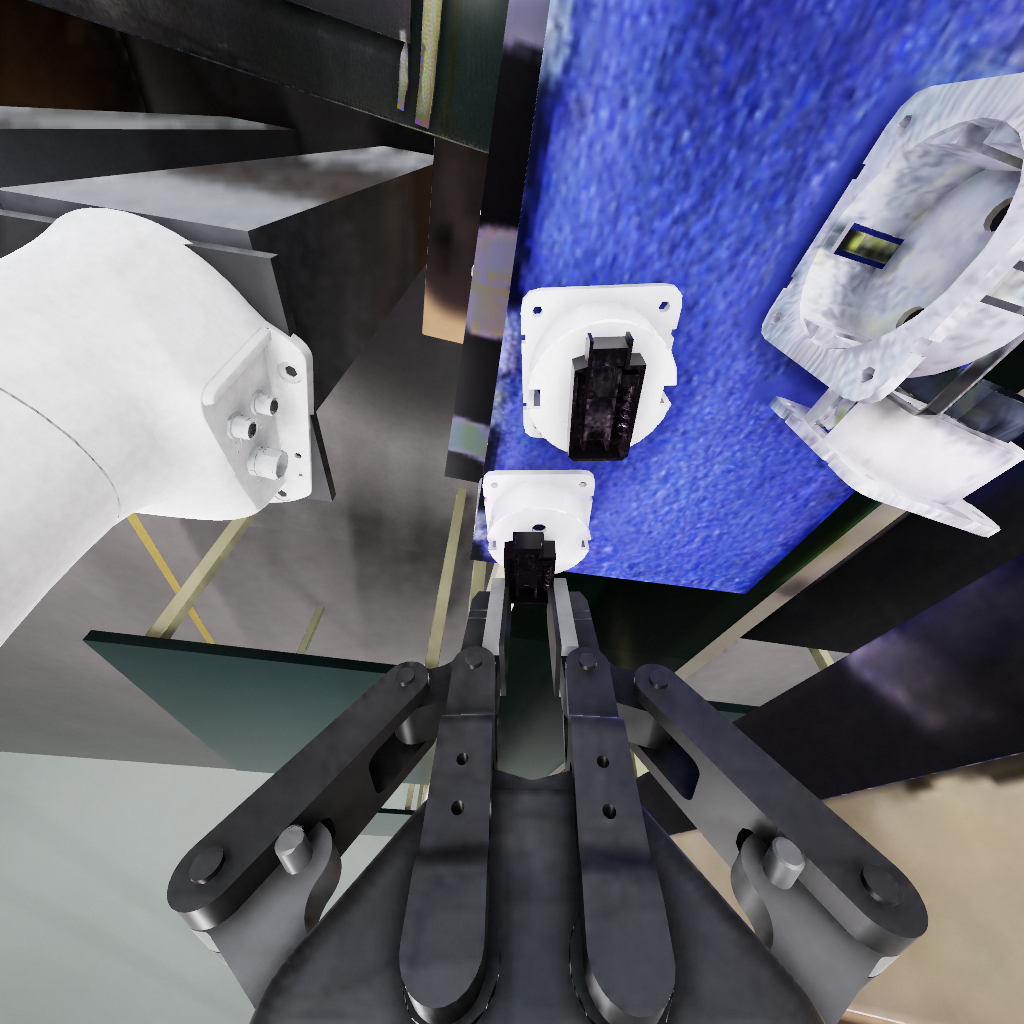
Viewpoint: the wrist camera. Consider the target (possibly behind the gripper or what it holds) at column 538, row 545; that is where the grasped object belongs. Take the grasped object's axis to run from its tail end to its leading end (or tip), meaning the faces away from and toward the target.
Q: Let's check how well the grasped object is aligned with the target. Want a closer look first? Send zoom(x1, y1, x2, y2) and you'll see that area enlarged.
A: zoom(410, 410, 610, 610)
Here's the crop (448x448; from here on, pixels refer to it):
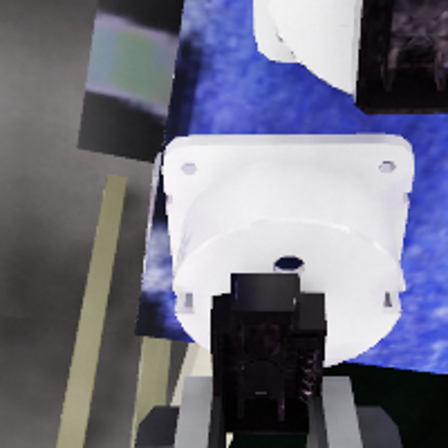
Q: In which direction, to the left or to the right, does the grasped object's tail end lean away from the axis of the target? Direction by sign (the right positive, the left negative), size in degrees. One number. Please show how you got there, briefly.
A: Leading end at (267, 340)
10 mm back along its center line: (267, 391)
If it were straight, that would be at (267, 391)
The difference has a component of 0.1 px to the left
At about 6.38 px/mm, that's 0.1 / 6.38 = 0.0 mm
Its tail end leans asin(0.0 / 10) = 0° that way
Answer: 0
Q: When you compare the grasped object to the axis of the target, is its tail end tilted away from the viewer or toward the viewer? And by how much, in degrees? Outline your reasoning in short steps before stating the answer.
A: If it were straight, the grasped object would be seen about 52° from end-on
It's seen about 52° from end-on
Its tail end leans 52 - 52 = 0°
Answer: 0°
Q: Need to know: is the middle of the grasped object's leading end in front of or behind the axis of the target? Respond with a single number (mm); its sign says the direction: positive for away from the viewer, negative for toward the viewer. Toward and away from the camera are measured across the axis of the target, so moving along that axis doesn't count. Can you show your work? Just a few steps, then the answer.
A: Leading end at (267, 340), target at (288, 303)
Gap along the axis ≈ 12.2 mm
Pushed straight on, it lands at (266, 285)
Its miss has a component of 18.0 px toward the viewer
Scale that way ≈ 3.73 px/mm
Offset = 18.0 / 3.73 = 4.8 mm
Answer: -4.8
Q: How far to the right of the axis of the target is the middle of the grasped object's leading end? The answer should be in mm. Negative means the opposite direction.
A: -3.7
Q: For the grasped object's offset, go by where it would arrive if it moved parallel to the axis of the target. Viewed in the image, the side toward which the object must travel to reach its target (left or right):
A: Right
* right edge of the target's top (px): (406, 301)
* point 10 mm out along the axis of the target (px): (289, 348)
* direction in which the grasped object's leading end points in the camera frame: [0.03, -0.71, 0.71]
